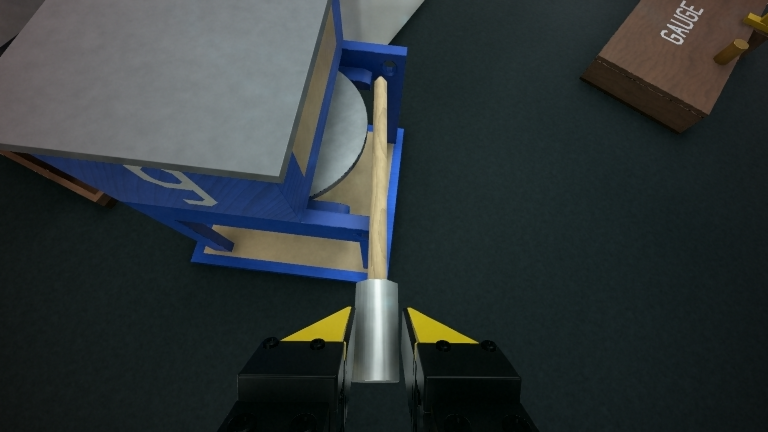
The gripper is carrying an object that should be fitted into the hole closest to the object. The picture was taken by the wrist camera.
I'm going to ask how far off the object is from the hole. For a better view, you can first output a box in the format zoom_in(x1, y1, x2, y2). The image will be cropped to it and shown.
zoom_in(330, 10, 430, 110)
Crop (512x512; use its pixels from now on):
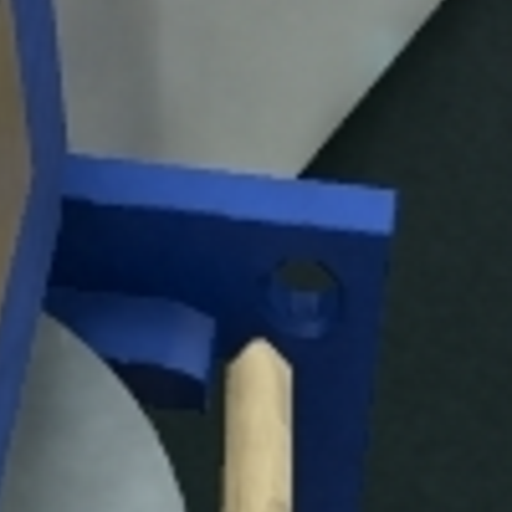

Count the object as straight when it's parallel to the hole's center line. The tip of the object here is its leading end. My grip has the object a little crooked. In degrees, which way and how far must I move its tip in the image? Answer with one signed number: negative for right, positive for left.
-5°

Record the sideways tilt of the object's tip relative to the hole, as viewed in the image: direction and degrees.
Left, 5°

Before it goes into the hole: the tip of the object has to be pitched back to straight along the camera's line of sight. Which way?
Toward the lens

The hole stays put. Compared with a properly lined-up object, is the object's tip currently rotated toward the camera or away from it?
The tip is rotated 11° away from the camera.

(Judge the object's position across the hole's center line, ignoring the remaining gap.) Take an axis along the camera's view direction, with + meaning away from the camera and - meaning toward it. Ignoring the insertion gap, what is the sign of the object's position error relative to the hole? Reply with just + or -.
-
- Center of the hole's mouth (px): (302, 298)
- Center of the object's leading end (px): (260, 351)
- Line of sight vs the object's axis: 35 deg
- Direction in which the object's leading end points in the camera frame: [0.01, -0.86, 0.51]
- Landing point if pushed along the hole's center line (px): (271, 280)
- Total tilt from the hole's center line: 12 deg
